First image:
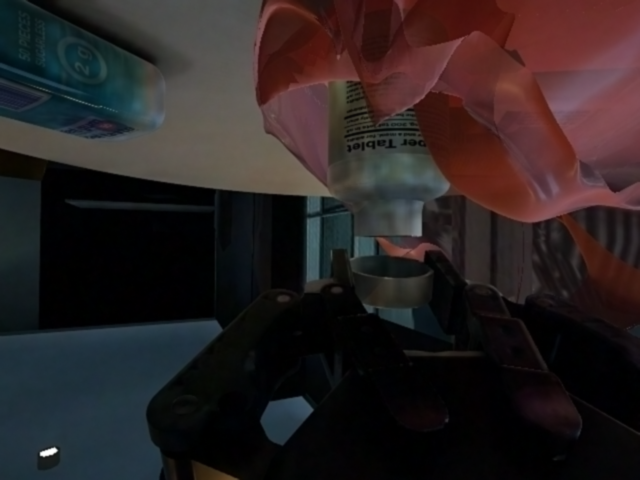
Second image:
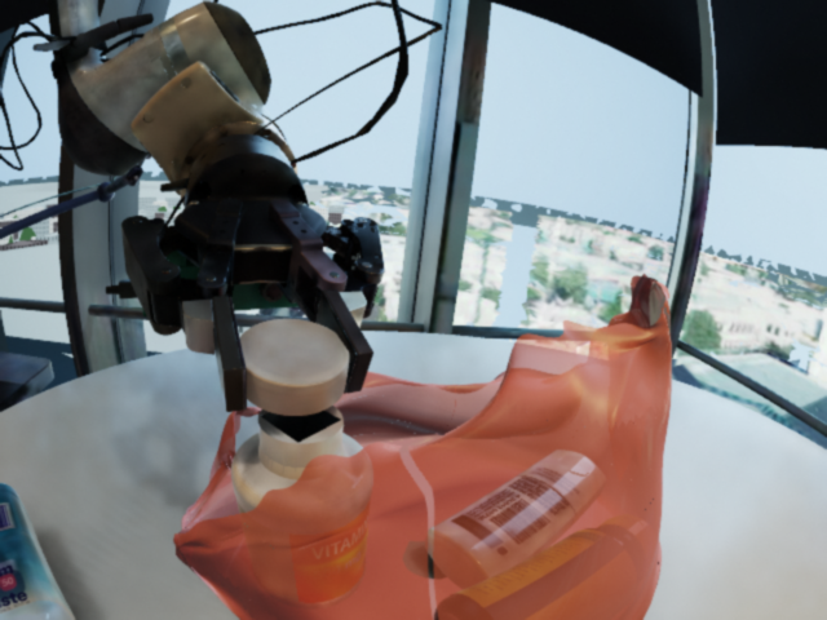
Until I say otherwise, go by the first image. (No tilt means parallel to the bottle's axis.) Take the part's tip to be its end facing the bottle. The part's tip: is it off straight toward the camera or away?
Toward, by 11.9°.
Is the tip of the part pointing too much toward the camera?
Yes
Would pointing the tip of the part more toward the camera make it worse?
Yes
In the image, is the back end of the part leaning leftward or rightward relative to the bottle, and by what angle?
Leftward, 3.5°
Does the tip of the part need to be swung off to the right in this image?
No.
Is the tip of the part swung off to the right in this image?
Yes.
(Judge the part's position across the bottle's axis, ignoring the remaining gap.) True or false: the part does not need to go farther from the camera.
False
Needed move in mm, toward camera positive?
-7.1 mm
